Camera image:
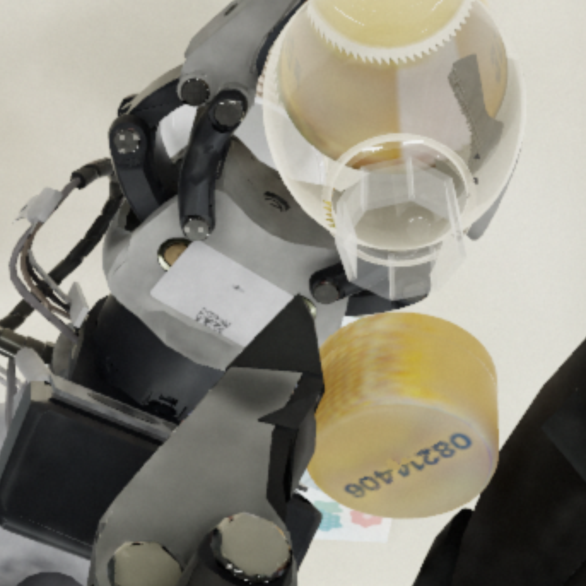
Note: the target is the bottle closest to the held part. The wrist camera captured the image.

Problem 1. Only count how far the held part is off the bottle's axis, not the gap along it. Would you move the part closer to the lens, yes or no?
Yes
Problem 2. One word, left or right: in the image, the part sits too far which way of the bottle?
left
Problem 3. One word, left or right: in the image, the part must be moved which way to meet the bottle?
right
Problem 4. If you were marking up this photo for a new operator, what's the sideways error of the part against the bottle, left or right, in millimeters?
Left, 0.8 mm
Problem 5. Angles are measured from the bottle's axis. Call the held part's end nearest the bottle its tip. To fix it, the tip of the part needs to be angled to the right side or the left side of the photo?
It needs to be angled to the left side.
